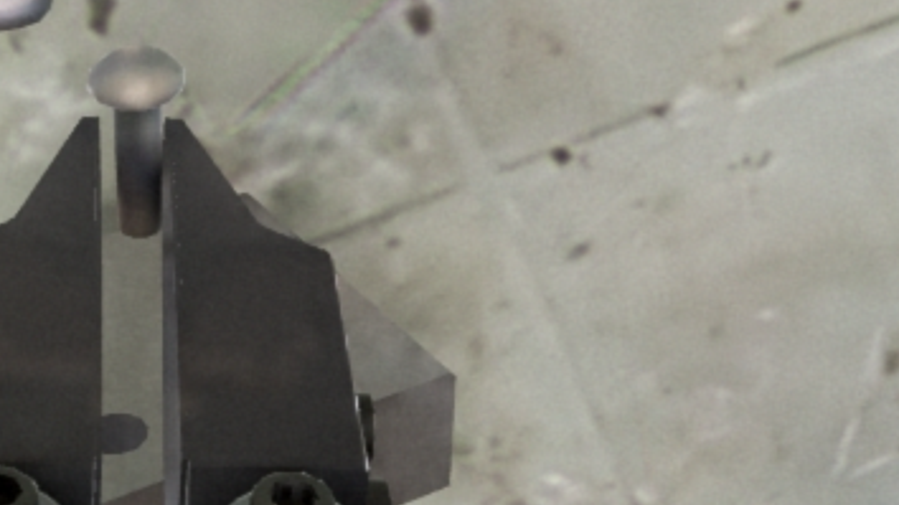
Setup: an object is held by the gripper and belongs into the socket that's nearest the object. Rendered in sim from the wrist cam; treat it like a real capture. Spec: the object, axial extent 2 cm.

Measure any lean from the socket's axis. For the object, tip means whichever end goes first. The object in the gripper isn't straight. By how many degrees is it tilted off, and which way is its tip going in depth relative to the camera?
8.8°, tip away from the camera

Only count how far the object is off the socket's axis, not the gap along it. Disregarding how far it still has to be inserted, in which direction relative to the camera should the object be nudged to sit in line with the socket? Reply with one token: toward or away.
away

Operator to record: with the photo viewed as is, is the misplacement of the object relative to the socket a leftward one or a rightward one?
Rightward
